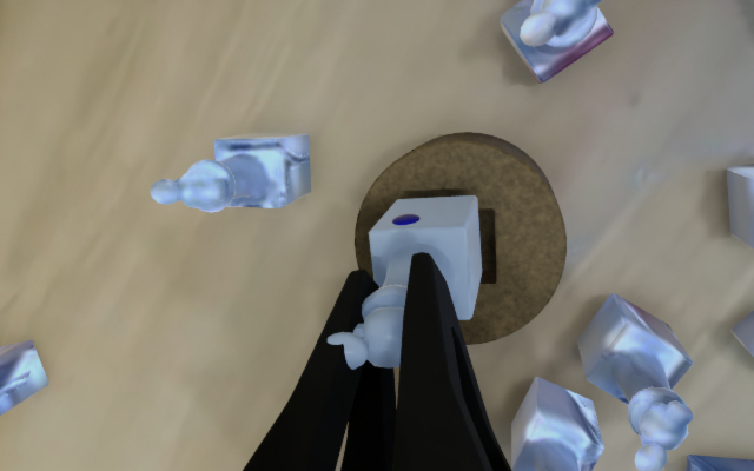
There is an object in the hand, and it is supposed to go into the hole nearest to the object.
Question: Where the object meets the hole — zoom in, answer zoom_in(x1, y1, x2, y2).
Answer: zoom_in(280, 90, 570, 380)
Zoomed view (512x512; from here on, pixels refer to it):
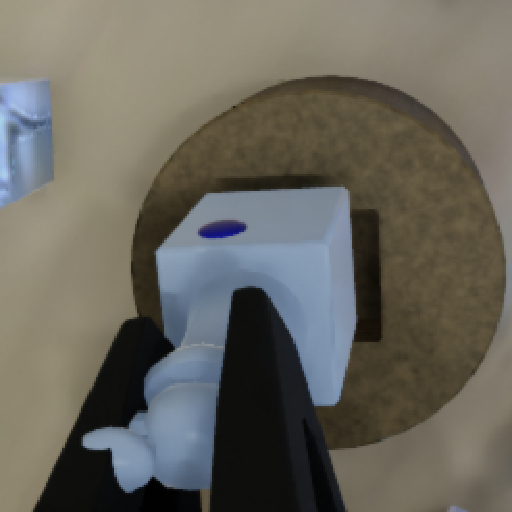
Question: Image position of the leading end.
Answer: [280, 258]
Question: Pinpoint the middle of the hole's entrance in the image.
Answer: [311, 277]
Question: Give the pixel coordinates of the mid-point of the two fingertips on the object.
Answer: [207, 322]
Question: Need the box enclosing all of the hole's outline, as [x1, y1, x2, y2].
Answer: [240, 209, 382, 342]
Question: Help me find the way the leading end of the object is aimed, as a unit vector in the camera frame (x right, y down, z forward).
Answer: [0.24, -0.29, 0.93]
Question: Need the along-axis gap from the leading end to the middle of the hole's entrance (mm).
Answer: 15.8 mm
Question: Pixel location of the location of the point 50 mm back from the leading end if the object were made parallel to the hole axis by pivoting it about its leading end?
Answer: [232, 351]
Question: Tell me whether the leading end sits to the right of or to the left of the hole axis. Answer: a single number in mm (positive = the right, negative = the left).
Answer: -4.0
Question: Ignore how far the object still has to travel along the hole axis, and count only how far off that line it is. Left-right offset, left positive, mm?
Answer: 4.0 mm
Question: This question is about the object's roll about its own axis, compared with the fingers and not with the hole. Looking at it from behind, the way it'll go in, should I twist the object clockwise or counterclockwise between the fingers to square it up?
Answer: counterclockwise
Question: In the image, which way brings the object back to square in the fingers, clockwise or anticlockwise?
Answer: anticlockwise
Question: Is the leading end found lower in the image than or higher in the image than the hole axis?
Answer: higher
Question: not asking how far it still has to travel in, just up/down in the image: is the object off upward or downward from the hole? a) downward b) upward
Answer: b
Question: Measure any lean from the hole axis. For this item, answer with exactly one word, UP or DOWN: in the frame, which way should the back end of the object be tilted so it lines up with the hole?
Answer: UP
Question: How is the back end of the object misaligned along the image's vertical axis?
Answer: Tilted down
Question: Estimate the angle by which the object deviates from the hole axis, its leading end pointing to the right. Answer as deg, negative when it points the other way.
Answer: +1
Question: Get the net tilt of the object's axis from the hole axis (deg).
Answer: 4°
